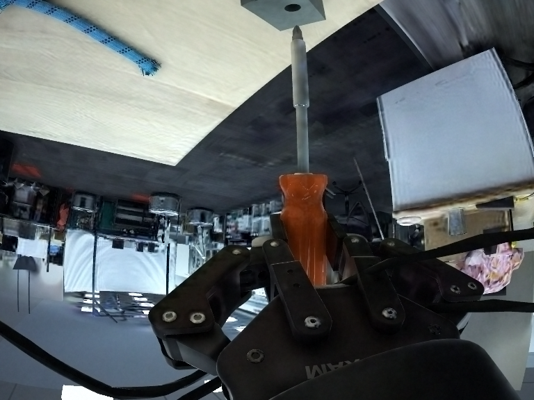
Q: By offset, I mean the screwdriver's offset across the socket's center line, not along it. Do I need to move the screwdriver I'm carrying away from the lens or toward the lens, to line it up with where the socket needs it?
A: I need to move it away from the lens.
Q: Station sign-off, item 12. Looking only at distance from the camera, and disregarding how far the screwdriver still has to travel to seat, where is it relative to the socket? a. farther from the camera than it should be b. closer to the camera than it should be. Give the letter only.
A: b
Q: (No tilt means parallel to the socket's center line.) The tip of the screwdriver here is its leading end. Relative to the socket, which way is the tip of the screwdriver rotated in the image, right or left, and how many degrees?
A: Right, 3 degrees
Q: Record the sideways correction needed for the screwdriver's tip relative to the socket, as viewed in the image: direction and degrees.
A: Left, 3°
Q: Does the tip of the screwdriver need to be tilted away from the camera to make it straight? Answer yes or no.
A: no
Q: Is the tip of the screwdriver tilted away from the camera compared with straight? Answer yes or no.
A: yes
